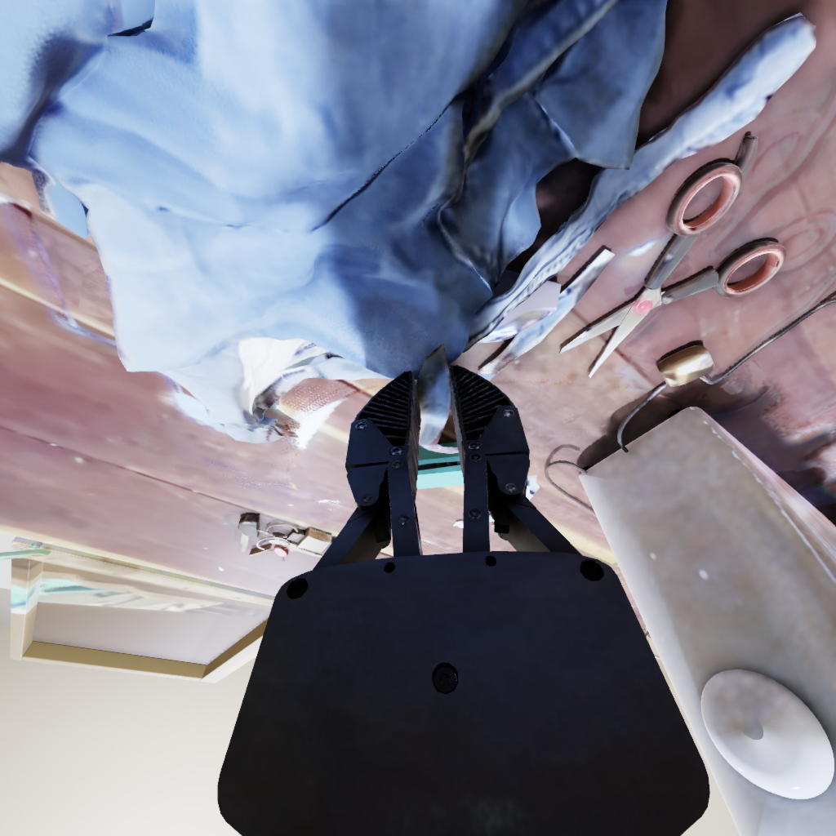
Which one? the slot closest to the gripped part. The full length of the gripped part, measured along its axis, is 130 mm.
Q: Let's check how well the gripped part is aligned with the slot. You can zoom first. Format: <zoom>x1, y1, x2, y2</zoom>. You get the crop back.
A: <zoom>350, 320, 510, 480</zoom>
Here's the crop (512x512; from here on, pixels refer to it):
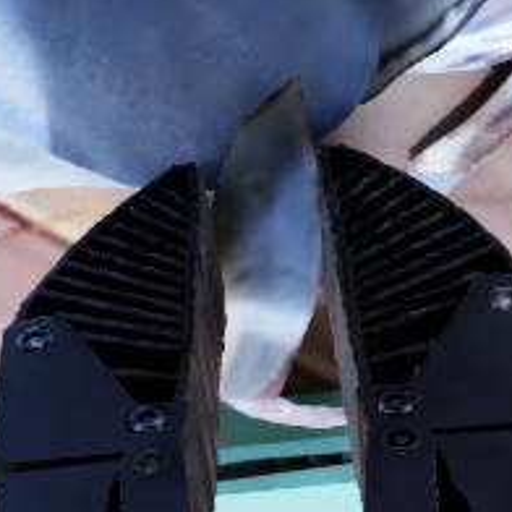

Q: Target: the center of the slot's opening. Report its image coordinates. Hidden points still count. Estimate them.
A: (275, 465)

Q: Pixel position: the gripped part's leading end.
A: (330, 425)

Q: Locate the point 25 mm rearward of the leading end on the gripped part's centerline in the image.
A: (324, 382)

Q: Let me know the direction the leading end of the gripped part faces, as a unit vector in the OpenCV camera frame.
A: [0.15, 0.47, 0.87]

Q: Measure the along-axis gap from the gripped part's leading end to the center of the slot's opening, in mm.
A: 1

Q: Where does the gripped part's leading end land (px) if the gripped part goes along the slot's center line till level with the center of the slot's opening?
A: (331, 427)

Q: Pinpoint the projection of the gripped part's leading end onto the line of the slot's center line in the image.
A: (274, 462)

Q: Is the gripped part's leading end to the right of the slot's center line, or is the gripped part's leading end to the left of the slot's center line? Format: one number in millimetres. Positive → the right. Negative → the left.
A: +16

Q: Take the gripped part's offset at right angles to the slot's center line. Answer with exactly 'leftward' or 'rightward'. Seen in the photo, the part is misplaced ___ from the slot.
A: rightward

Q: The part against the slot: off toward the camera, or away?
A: away

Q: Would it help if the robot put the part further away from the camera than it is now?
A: No

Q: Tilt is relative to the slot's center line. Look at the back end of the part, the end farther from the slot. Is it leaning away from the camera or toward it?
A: Toward it
